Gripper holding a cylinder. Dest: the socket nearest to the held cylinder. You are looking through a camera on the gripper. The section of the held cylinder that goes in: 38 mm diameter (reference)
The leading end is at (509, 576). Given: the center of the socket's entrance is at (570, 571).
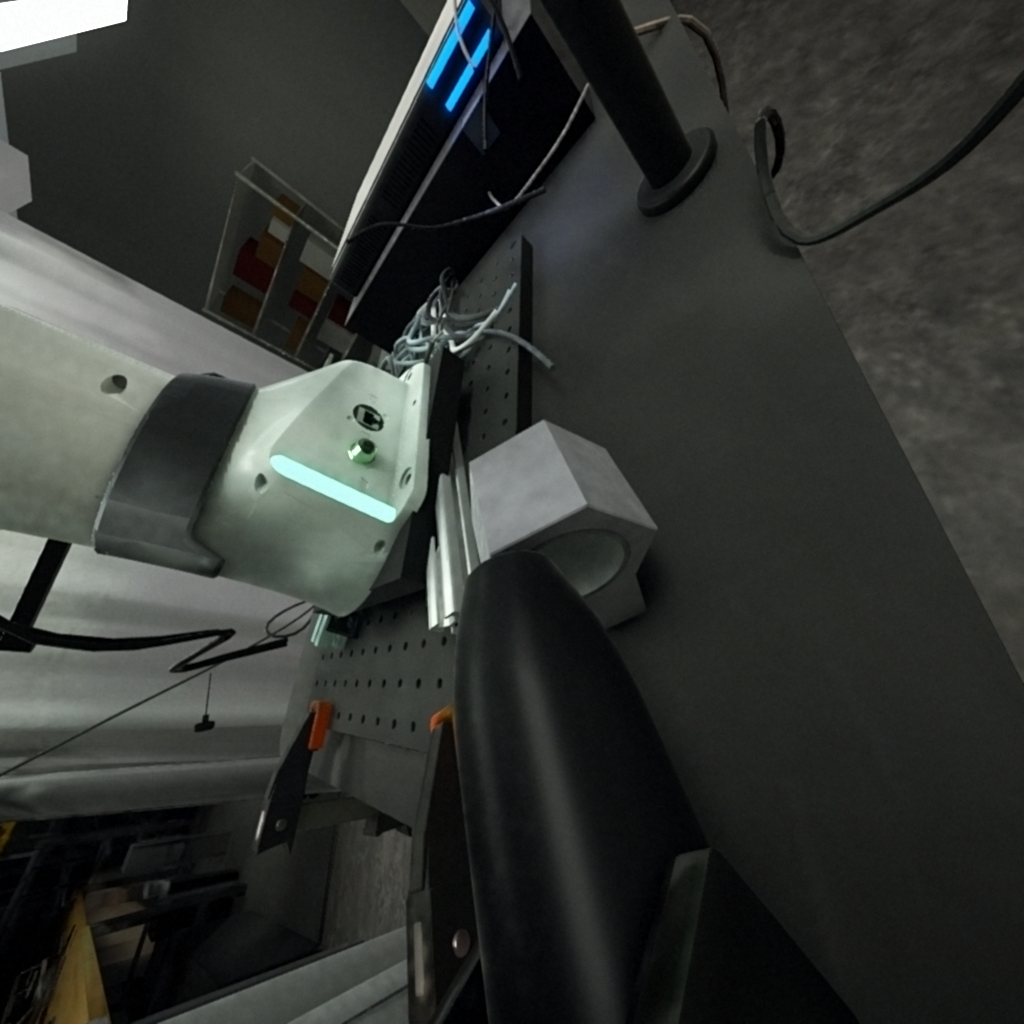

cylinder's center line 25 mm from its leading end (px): (534, 667)
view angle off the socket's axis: 59 deg
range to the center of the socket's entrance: 13.0 cm
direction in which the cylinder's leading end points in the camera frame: [-0.24, -0.71, 0.66]
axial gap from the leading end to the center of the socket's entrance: 11.3 mm
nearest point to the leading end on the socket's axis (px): (581, 600)
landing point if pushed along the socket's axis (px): (500, 544)
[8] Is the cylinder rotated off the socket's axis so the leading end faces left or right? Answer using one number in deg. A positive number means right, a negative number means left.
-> -1
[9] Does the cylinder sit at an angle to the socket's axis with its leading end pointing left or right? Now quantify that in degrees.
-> 1 deg left
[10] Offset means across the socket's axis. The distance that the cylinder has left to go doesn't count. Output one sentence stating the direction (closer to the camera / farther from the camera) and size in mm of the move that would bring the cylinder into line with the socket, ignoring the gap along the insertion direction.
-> Move it 26.5 mm farther from the camera.
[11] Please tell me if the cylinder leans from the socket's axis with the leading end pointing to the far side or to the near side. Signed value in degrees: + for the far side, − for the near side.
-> -1
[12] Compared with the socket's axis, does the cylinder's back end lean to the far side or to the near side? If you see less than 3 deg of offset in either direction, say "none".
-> none
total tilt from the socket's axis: 1 deg
